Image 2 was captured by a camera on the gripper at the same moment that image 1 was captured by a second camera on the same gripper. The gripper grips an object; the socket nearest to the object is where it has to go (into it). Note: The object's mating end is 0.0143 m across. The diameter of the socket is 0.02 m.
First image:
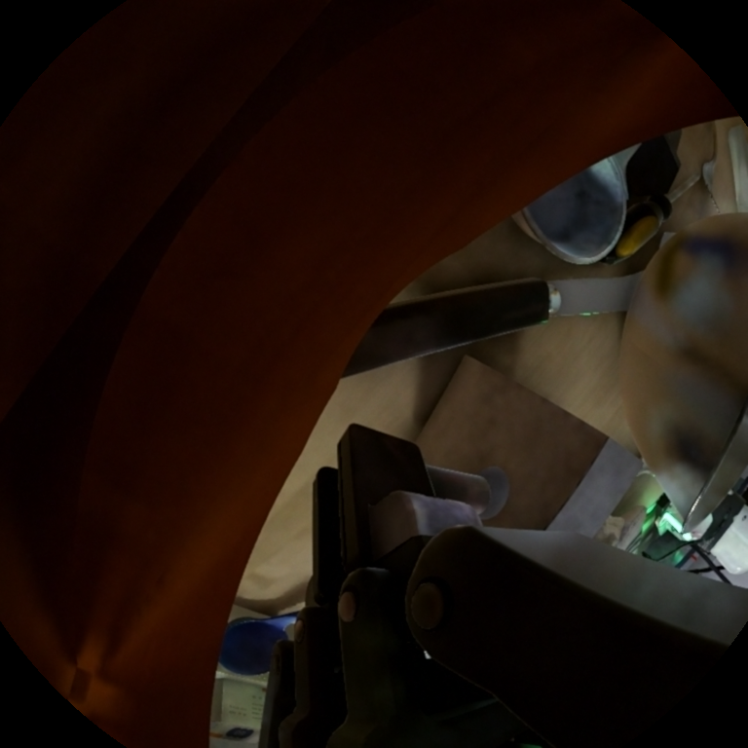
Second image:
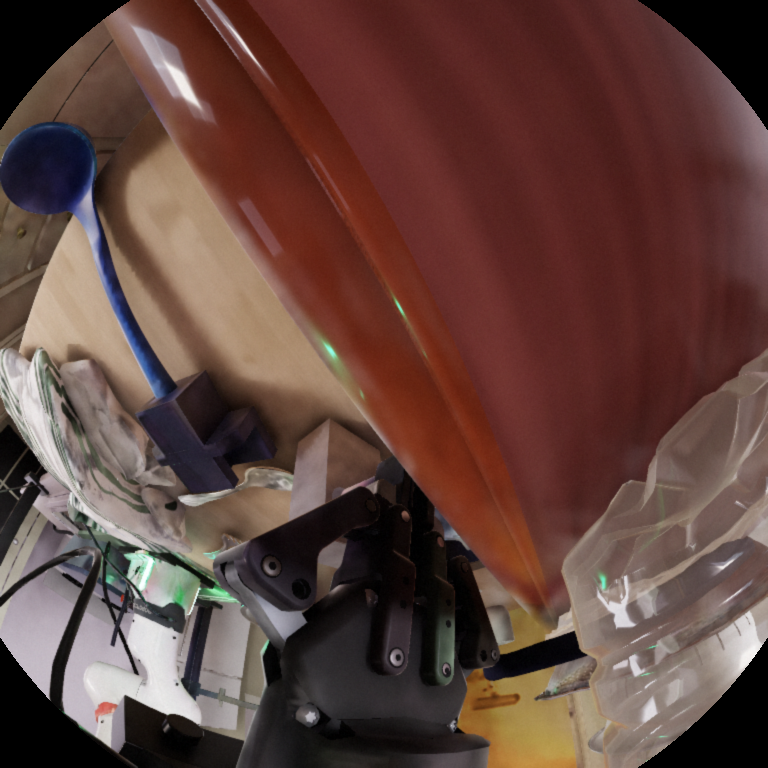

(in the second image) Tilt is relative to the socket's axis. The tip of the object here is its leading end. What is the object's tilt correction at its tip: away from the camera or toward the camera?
The tip needs 6.0° toward the camera.
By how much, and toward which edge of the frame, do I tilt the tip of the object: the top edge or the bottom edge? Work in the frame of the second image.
4.6° toward the bottom edge
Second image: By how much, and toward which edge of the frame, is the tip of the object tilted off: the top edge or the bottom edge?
4.6° toward the top edge
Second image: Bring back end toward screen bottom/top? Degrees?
Toward screen top, 4.6°
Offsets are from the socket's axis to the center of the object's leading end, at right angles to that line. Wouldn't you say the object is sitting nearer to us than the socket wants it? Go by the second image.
Yes
